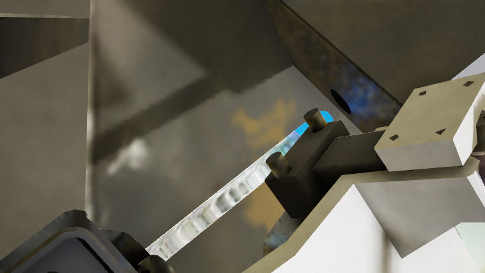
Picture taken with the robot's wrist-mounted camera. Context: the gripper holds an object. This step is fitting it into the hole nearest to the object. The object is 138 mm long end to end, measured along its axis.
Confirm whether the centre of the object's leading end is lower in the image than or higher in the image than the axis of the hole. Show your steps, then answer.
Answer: Leading end at (328, 116), hole at (340, 101)
Gap along the axis ≈ 6.7 mm
Pushed straight in, it lands at (342, 105)
Its miss has a component of 4.2 px toward the bottom of the picture
Scale that way ≈ 2.55 px/mm
Offset = 4.2 / 2.55 = 1.6 mm
So: lower

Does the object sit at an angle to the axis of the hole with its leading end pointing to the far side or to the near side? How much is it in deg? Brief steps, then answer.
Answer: If it were straight, the object would be seen about 80° from end-on
It's seen about 72° from end-on
Its rear end leans 80 - 72 = 8° to the near side, so its leading end points to the far side
So: far side, 8°
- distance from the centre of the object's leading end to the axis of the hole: 3.1 mm
